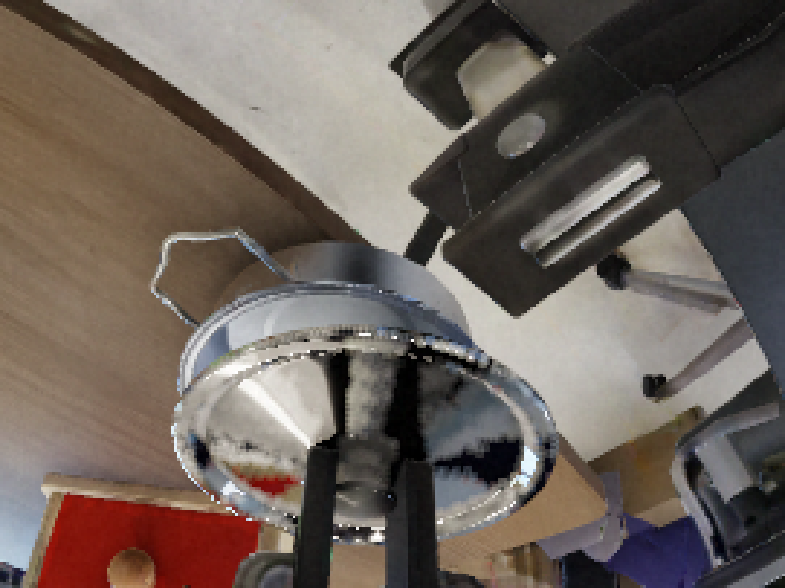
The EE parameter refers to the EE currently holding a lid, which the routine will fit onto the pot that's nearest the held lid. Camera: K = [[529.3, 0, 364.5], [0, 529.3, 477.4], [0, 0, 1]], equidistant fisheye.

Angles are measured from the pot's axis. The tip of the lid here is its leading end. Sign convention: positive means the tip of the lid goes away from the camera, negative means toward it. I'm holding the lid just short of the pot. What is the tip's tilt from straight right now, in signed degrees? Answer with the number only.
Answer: -2

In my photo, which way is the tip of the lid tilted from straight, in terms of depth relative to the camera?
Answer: Toward the camera

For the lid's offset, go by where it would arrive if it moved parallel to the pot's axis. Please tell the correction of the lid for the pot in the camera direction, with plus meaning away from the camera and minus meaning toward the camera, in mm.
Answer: +14 mm

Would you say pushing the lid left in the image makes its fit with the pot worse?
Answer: No

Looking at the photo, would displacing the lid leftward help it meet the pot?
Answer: Yes

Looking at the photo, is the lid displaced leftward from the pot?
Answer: No
